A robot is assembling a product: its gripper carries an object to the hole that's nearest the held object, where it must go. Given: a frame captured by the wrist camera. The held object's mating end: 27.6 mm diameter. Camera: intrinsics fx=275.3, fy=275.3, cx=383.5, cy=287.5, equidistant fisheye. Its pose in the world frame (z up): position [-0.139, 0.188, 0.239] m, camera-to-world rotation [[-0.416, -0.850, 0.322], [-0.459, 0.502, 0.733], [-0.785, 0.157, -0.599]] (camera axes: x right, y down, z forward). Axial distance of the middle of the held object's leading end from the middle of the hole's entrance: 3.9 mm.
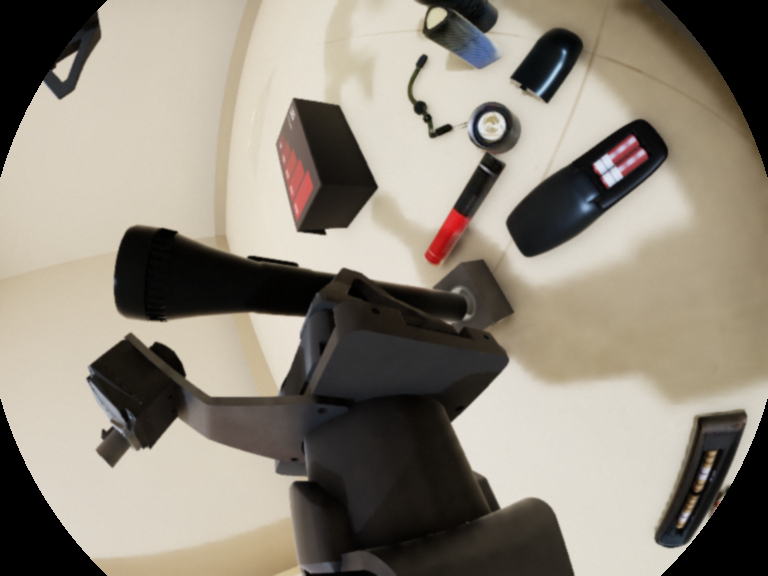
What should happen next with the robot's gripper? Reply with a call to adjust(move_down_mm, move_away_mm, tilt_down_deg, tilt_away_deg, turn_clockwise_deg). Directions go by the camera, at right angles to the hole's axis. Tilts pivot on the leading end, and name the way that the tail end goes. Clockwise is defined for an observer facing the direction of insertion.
adjust(-2.2, -5.0, 14, 6, 0)

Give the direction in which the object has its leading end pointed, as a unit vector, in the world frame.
[-0.22, 0.15, -0.96]

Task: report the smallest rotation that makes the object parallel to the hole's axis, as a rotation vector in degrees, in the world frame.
[-9, -13, 0]

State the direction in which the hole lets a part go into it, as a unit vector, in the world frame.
[0.00, 0.00, -1.00]

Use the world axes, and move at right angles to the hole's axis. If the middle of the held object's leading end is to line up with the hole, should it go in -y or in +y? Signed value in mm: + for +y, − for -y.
-5.4
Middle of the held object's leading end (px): (455, 307)
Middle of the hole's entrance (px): (461, 303)
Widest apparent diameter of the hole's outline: 32 px
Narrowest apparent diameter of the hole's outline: 25 px
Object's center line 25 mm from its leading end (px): (437, 306)
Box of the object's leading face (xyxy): [443, 293, 467, 323]
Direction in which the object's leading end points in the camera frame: [0.78, 0.11, 0.62]
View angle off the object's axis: 37°
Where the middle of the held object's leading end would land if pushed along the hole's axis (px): (457, 307)
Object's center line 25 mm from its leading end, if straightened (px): (437, 314)
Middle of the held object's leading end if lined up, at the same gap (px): (458, 304)
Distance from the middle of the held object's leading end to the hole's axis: 5.5 mm
